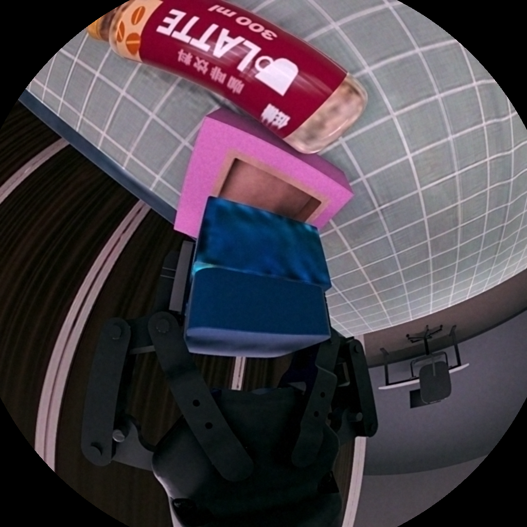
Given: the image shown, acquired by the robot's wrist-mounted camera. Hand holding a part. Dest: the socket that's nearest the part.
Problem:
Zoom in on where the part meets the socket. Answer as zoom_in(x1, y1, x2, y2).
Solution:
zoom_in(100, 130, 390, 420)
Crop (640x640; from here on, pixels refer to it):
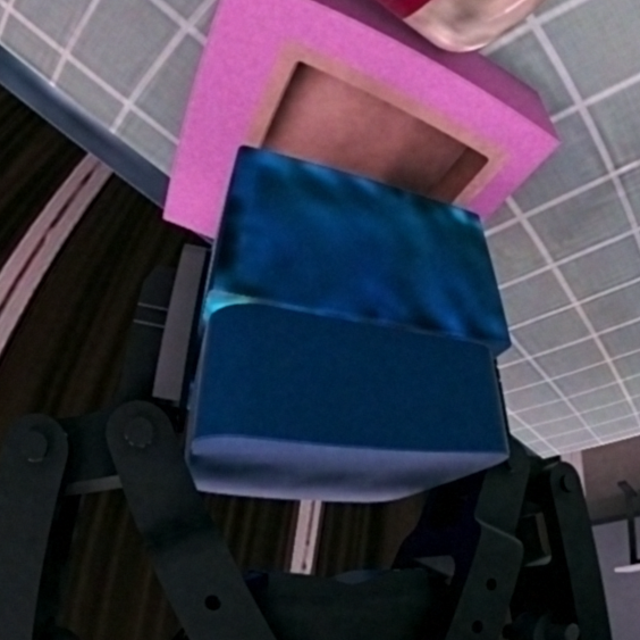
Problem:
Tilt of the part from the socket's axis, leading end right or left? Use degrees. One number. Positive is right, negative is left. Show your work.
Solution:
Leading end at (325, 257)
50 mm back along its center line: (326, 432)
If it were straight, that would be at (292, 425)
The difference has a component of 34.8 px right
At about 4.5 px/mm, that's 34.8 / 4.5 = 7.7 mm
Its tail end leans asin(7.7 / 50) = 9° that way, so its leading end points left
Answer: -9
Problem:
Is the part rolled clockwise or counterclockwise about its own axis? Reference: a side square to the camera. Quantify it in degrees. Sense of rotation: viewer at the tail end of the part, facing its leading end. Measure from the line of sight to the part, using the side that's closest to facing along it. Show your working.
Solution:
Across its leading end, its midline runs from (215, 233) to (422, 280)
Square to the camera, that would run from (216, 257) to (435, 259)
So it's rolled about 19° clockwise
Answer: 19° clockwise
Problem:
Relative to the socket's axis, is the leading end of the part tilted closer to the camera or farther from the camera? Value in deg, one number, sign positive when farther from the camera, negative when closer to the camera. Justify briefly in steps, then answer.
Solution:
If it were straight, the part would be seen about 48° from end-on
It's seen about 51° from end-on
Its tail end leans 51 - 48 = 3° farther from the camera, so its leading end points closer to the camera
Answer: -3
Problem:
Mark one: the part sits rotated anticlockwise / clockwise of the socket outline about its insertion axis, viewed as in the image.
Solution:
anticlockwise
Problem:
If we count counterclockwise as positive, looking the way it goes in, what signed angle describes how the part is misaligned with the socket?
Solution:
3°
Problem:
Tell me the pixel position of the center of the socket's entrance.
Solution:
(350, 183)
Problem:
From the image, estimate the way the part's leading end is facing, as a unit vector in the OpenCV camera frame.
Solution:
[-0.04, -0.83, 0.56]
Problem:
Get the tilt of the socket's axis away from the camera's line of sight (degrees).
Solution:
38
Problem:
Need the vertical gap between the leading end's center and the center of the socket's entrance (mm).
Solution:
34.1
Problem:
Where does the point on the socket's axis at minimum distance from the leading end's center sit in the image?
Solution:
(336, 258)
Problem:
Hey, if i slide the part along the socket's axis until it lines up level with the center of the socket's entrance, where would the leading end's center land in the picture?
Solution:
(341, 183)
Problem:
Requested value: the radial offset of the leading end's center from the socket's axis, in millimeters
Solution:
3.0
